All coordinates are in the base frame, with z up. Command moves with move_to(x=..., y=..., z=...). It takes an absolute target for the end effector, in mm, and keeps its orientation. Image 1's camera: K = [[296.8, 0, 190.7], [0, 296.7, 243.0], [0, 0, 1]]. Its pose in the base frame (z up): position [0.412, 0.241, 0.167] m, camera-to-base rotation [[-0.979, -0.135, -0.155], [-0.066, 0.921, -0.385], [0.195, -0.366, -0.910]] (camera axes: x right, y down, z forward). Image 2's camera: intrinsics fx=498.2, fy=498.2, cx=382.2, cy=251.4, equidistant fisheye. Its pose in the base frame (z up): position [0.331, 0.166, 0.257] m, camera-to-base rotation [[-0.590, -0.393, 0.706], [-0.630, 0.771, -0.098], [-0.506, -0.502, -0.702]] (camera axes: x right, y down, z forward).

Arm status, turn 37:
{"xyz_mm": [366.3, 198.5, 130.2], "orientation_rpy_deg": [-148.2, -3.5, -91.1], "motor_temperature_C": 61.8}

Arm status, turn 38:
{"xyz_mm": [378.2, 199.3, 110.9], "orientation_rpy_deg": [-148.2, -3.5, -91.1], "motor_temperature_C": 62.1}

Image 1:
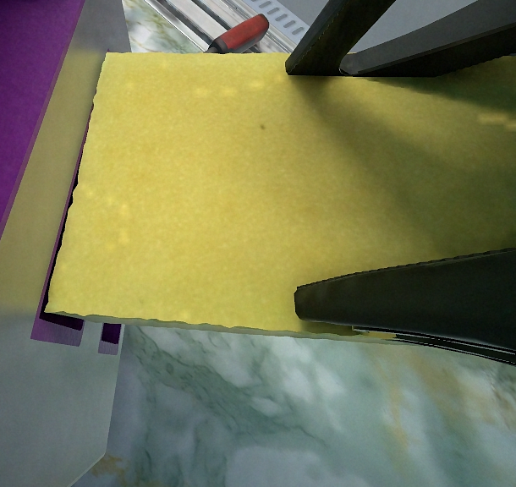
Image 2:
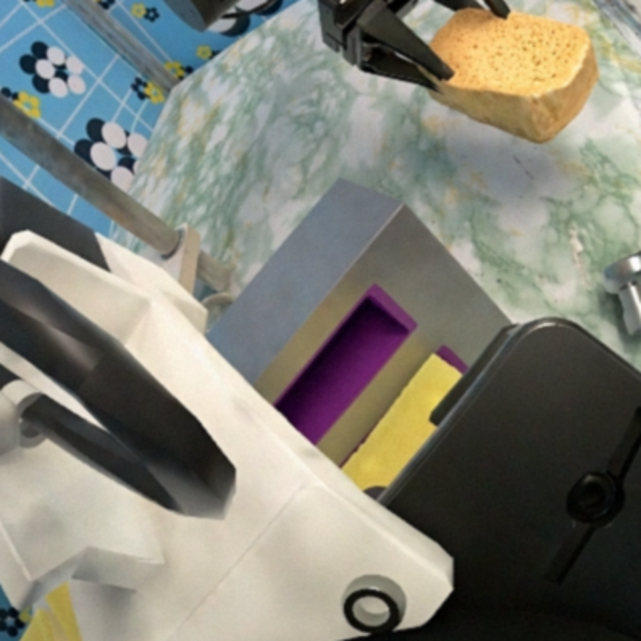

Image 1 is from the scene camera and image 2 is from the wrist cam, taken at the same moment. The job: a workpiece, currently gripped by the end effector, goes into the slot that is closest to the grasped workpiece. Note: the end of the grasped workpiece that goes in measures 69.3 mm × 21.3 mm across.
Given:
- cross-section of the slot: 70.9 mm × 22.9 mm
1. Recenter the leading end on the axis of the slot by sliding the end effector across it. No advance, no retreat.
move_to(x=377.8, y=199.9, z=108.8)
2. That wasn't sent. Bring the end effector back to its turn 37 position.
move_to(x=366.3, y=198.5, z=130.2)
